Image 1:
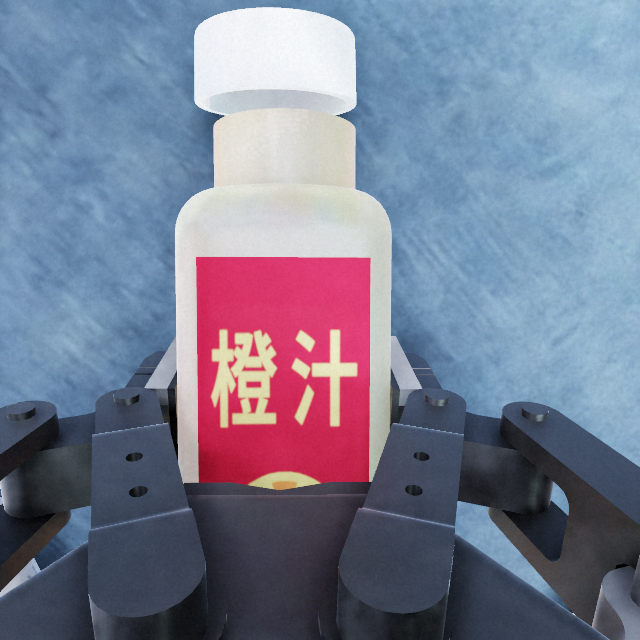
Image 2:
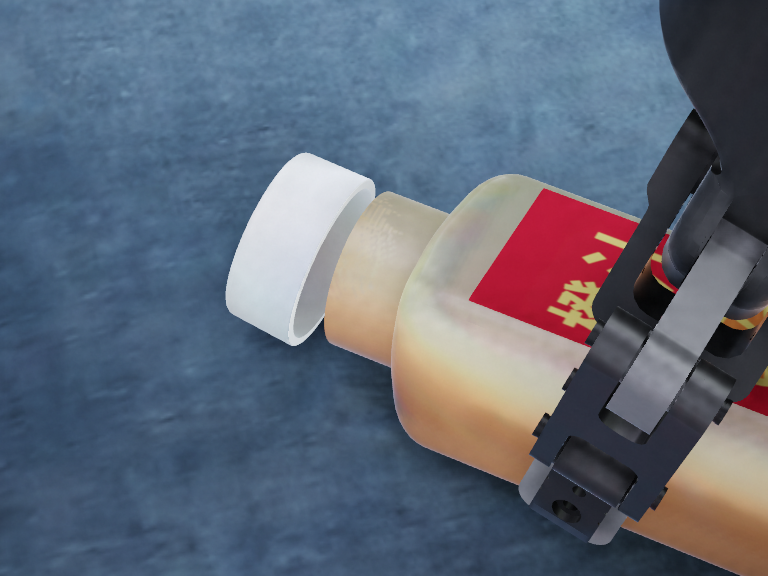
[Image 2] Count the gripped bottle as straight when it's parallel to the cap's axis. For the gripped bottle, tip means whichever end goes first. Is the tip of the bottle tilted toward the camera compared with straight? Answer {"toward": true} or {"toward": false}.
{"toward": false}
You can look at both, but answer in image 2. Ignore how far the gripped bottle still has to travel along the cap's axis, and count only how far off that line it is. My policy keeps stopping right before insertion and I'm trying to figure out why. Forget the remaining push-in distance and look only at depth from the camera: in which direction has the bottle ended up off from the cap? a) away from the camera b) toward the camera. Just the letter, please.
a
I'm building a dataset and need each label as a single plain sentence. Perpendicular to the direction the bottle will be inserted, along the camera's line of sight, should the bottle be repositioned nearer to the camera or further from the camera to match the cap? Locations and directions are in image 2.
It should be repositioned nearer to the camera.
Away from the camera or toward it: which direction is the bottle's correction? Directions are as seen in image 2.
Toward the camera.
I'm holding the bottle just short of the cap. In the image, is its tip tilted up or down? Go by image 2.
Down
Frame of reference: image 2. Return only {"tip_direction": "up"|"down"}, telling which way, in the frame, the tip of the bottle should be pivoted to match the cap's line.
{"tip_direction": "up"}
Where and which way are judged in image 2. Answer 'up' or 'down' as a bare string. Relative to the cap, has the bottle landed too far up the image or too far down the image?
up
